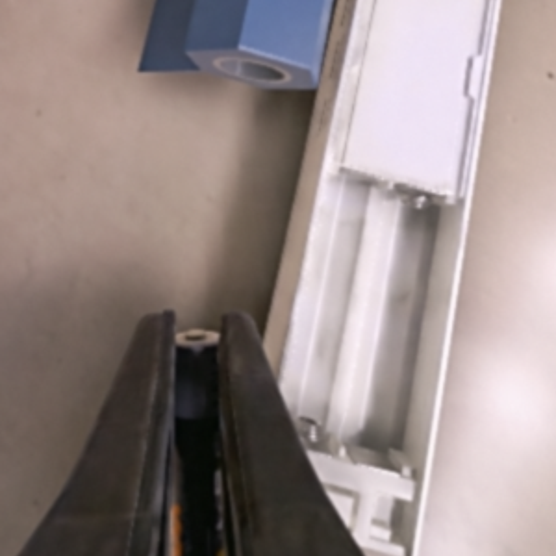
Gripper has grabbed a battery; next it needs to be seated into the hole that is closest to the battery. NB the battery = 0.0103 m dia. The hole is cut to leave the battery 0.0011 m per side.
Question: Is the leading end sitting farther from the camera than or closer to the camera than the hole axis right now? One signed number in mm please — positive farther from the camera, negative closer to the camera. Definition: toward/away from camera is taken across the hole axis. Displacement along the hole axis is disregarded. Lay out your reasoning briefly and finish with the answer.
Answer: Leading end at (195, 331), hole at (251, 70)
Gap along the axis ≈ 47.2 mm
Pushed straight in, it lands at (249, 76)
Its miss has a component of 6.0 px farther from the camera
Scale that way ≈ 1.24 px/mm
Offset = 6.0 / 1.24 = 4.8 mm
Final answer: 4.8
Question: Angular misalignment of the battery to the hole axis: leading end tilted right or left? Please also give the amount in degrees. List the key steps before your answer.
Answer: Leading end at (195, 331)
30 mm back along its center line: (202, 525)
If it were straight, that would be at (155, 523)
The difference has a component of 46.8 px right
At about 6.1 px/mm, that's 46.8 / 6.1 = 7.7 mm
Its tail end leans asin(7.7 / 30) = 15° that way, so its leading end points left
Final answer: left, 15°
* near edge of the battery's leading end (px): (194, 339)
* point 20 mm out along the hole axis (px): (229, 177)
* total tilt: 15°
